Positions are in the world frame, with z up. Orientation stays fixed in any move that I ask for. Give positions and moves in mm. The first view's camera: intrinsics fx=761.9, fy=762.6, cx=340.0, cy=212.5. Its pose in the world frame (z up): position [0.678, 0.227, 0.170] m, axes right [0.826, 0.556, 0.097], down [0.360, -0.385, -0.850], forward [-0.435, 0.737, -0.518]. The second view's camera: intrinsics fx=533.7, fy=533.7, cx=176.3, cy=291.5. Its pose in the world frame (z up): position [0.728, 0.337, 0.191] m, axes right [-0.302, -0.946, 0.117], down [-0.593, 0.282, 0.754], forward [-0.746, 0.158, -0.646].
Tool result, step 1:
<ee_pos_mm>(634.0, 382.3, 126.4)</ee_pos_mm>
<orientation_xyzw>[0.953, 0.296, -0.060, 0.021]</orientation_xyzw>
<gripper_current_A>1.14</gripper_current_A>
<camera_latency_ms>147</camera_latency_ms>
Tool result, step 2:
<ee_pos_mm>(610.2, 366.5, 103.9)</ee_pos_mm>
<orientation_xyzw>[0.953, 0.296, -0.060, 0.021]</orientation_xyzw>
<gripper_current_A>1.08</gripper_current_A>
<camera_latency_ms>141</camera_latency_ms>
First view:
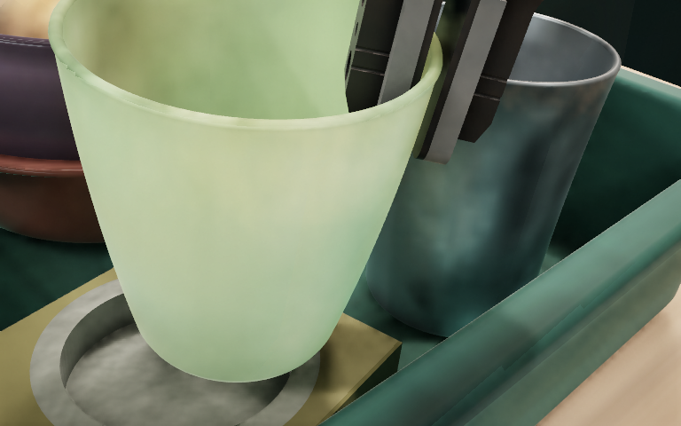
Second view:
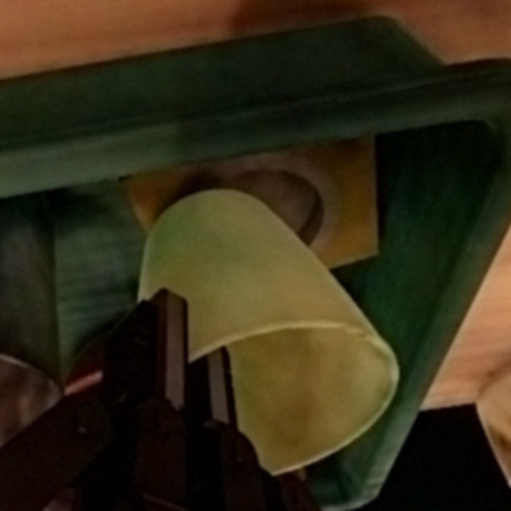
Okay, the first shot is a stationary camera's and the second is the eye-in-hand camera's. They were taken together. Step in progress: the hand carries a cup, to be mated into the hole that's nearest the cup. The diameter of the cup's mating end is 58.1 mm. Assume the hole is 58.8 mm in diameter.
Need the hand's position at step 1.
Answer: (634.0, 382.3, 126.4)
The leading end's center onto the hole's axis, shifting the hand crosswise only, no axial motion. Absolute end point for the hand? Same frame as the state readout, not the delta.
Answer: (606.5, 348.6, 103.9)
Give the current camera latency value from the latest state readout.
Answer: 141 ms
